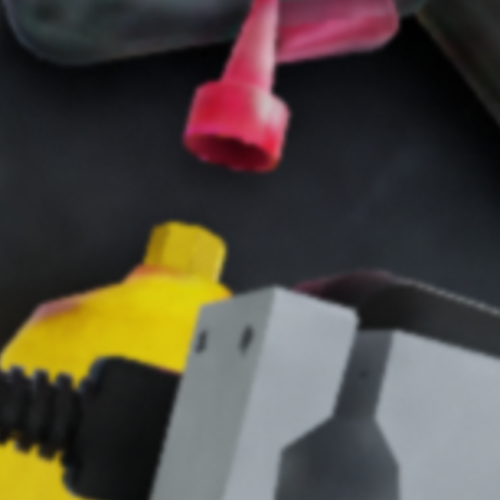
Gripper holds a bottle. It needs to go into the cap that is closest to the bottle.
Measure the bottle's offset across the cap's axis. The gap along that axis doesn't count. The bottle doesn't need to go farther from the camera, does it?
No, it doesn't.

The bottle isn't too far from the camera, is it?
Yes, it is.

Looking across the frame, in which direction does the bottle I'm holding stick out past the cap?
To the left.

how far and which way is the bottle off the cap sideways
3.5 mm left

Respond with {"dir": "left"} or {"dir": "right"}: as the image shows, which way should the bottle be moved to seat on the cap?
{"dir": "right"}

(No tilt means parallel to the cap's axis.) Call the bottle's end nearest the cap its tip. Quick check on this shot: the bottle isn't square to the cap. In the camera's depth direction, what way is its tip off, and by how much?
Away from the camera, 8°

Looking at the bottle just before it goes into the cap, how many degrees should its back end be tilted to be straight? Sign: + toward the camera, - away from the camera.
-8°

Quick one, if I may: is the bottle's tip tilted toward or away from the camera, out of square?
Away
